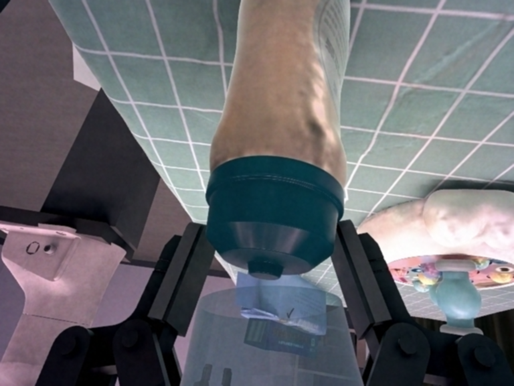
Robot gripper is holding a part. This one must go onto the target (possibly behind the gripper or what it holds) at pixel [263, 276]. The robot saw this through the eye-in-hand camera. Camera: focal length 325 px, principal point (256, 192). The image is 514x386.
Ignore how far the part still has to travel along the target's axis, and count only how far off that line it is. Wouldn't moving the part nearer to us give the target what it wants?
Yes

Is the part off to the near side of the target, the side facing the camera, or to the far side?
far

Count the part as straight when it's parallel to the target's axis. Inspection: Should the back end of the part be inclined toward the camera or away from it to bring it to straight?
The back end should be inclined 5° away from the camera.

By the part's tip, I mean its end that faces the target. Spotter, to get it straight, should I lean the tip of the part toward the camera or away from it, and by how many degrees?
Toward the camera, 5°

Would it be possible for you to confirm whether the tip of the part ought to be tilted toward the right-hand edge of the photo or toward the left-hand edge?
It ought to be tilted toward the right-hand edge.

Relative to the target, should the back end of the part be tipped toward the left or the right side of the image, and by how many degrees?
Toward the left side, 9 degrees

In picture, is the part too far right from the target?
Yes

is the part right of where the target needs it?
yes
